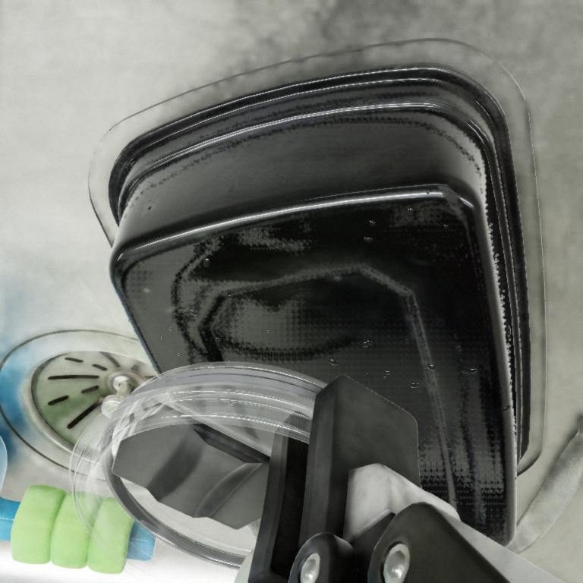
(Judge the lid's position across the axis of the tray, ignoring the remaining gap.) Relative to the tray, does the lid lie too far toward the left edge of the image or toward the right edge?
It lies too far toward the left edge.
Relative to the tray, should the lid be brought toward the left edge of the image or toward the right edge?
It should be brought toward the right edge.
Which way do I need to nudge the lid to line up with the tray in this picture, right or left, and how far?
Right, 27 mm
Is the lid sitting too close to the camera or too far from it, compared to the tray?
Too close
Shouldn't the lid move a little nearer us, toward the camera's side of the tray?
No
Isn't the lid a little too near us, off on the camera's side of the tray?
Yes
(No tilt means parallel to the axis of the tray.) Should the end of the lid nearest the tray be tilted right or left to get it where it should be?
left
